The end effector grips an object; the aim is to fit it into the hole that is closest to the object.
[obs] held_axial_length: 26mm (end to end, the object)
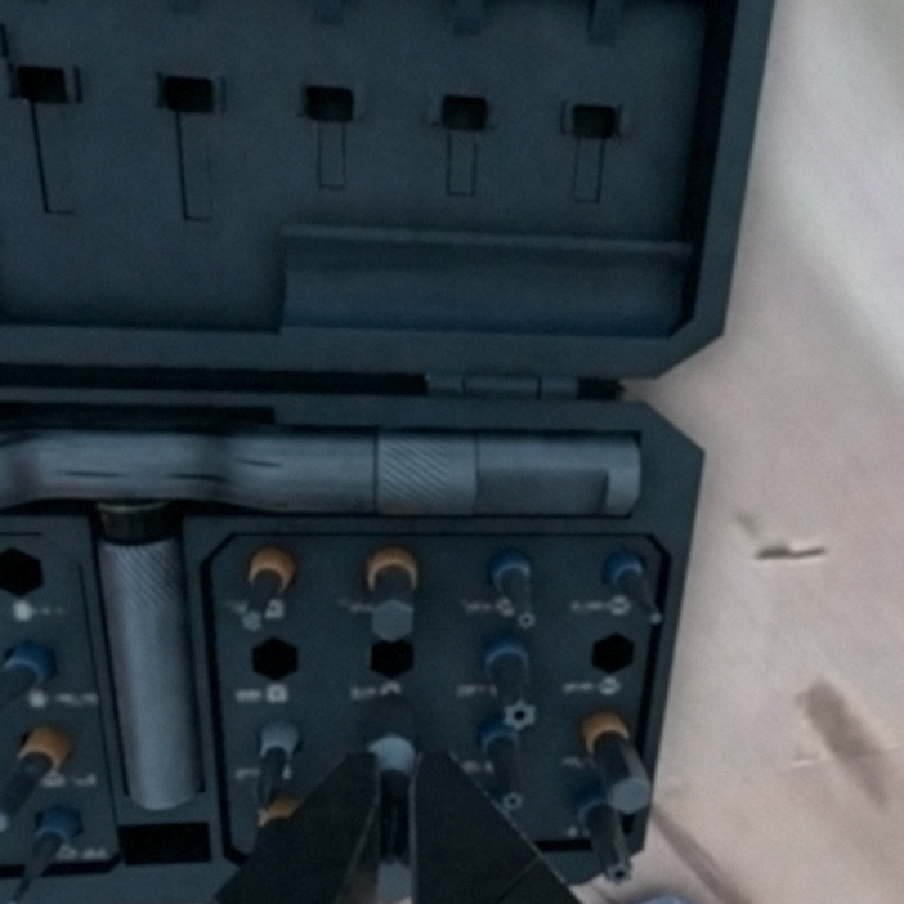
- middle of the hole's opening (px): [391, 657]
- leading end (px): [391, 708]
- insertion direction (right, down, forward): [-0.10, -0.30, 0.95]
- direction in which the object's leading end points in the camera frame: [-0.10, -0.32, 0.94]
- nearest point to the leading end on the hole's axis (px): [391, 691]
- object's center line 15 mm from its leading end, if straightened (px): [390, 784]
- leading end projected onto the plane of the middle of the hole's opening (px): [392, 673]

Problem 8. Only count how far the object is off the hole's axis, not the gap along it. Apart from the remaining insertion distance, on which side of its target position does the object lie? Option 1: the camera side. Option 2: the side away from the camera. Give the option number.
2

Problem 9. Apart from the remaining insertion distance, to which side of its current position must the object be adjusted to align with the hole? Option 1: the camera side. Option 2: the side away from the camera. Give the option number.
1
